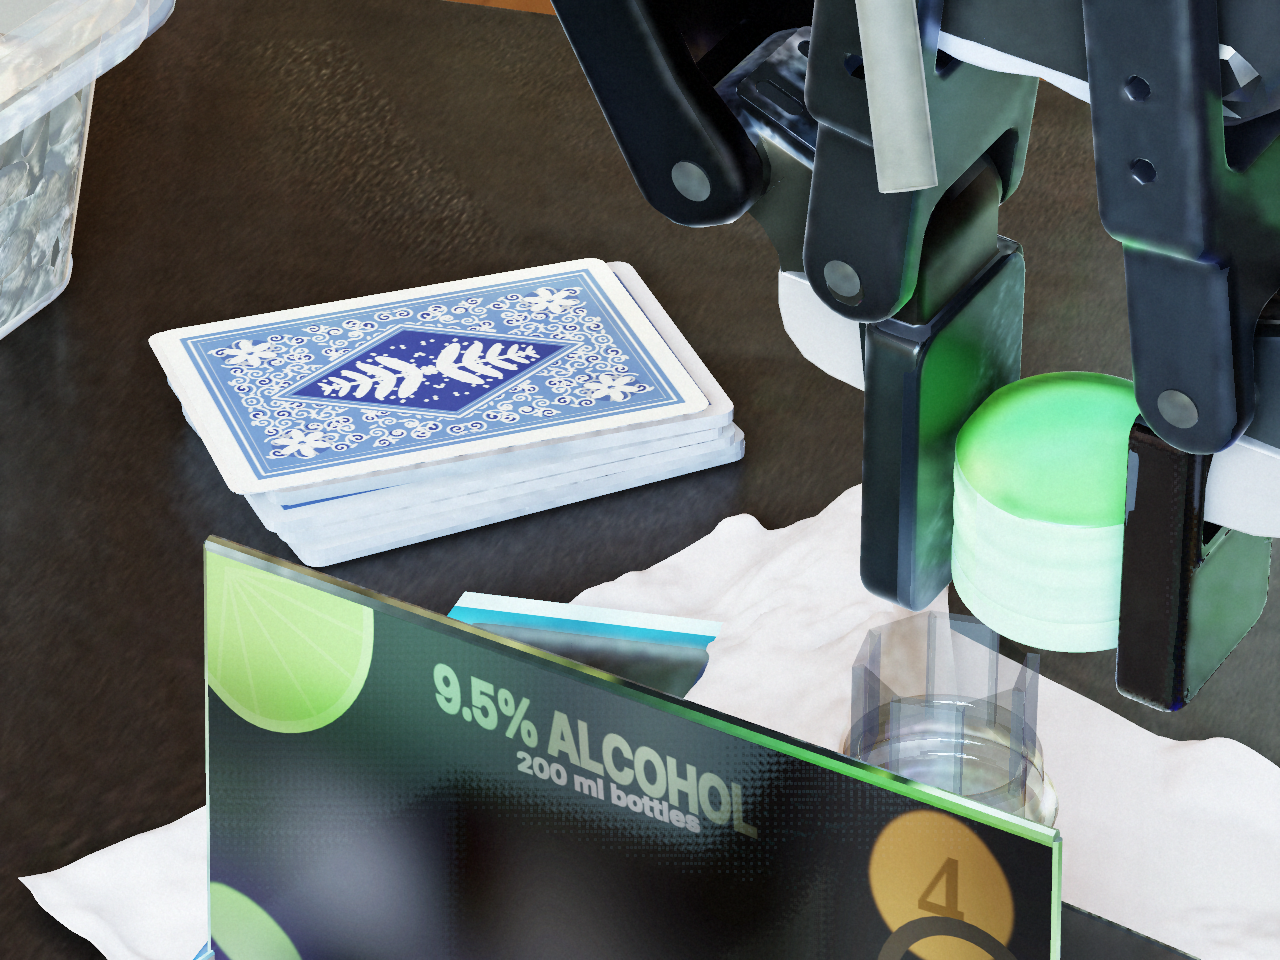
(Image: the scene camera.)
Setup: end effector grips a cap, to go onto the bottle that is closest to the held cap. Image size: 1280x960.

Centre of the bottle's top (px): [946, 660]
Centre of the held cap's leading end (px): [1072, 571]
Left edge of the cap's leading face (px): [951, 567]
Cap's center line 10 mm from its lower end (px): [1075, 501]
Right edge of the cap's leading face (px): [1193, 575]
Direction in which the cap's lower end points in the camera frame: [0.03, 0.76, 0.65]
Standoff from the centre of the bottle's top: 14.1 mm
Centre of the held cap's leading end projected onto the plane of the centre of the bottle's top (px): [1067, 682]
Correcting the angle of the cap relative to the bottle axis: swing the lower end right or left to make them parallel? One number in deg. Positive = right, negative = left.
-1
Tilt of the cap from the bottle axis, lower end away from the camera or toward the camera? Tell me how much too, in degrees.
Away, 10°
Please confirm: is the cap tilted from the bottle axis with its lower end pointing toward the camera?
No
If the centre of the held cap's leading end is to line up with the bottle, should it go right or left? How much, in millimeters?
Left, 13.2 mm
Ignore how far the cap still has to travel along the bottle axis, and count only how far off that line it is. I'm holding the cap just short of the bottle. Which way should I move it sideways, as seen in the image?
Left.
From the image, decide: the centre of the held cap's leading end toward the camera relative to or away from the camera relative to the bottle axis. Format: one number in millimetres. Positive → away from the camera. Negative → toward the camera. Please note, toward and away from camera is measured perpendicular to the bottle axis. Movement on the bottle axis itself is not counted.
-3.4
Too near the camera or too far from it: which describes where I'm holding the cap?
Too near the camera.
